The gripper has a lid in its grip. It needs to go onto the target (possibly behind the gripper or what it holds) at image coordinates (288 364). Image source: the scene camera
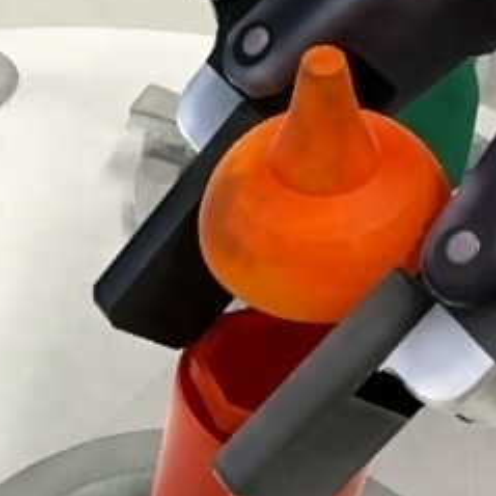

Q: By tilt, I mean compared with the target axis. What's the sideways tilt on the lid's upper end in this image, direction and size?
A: Left, 10.7°

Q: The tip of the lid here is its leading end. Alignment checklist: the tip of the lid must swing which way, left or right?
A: left

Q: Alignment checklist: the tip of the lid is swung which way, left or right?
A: right

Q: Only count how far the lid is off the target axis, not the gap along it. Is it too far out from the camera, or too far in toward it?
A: Too far in toward the camera, 1.5 mm.

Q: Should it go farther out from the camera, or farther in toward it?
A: Farther out from the camera, 1.5 mm.

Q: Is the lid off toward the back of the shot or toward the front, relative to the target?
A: Toward the front

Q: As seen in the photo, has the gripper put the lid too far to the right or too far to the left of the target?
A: It has put it too far to the right.

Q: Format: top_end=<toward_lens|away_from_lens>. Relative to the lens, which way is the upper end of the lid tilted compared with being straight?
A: top_end=toward_lens

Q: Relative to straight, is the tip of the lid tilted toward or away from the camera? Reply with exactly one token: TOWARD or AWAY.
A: AWAY

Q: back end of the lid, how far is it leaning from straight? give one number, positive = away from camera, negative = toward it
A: -11.3°
